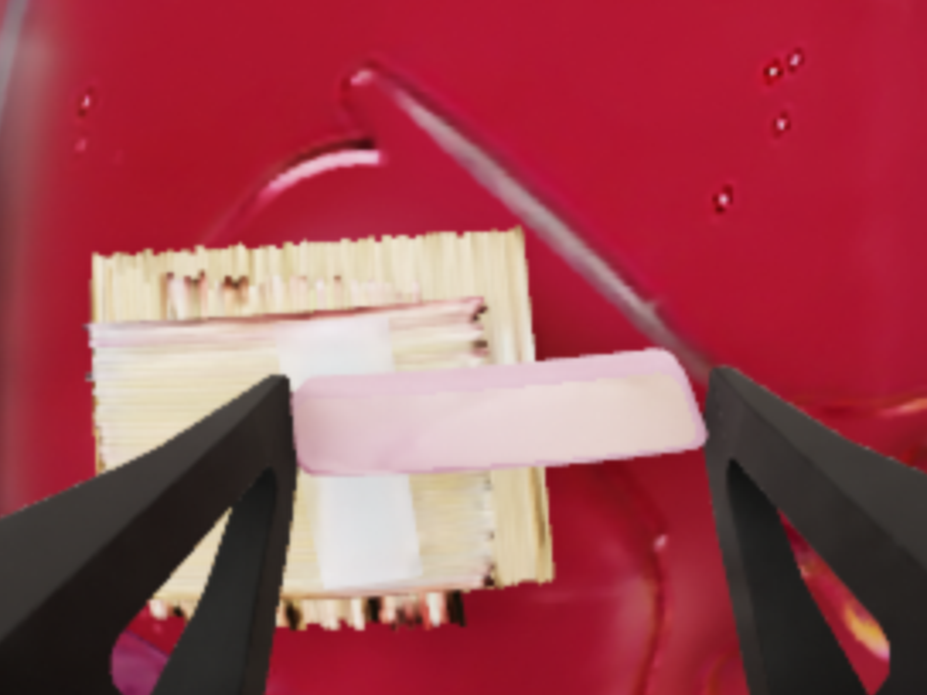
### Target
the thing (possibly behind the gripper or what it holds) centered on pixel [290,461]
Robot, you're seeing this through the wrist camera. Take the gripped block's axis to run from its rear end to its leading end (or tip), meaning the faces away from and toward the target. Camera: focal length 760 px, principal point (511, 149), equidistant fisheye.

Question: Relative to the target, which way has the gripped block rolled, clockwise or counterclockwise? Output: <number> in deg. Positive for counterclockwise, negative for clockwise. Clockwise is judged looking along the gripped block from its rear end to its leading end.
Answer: 0.9
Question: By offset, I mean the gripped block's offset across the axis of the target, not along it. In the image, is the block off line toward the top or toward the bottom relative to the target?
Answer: Toward the top
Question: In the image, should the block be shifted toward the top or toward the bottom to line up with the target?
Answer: Toward the bottom
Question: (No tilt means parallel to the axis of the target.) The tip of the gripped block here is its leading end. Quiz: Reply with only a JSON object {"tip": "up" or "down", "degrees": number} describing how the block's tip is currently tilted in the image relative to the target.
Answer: {"tip": "up", "degrees": 9.8}
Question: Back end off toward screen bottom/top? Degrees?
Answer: Toward screen bottom, 9.8°
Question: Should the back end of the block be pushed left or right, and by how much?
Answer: Right, 8.9°
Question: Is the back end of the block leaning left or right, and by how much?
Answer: Left, 8.9°
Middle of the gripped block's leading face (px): (497, 408)
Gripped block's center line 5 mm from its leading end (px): (496, 418)
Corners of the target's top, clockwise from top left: (80, 312), (486, 293), (512, 587), (117, 600)
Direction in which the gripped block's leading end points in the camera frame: [0.01, 0.01, 1.00]
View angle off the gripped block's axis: 19.0°
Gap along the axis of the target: 7.9 mm
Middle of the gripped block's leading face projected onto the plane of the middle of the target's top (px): (491, 400)
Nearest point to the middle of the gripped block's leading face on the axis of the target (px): (284, 472)
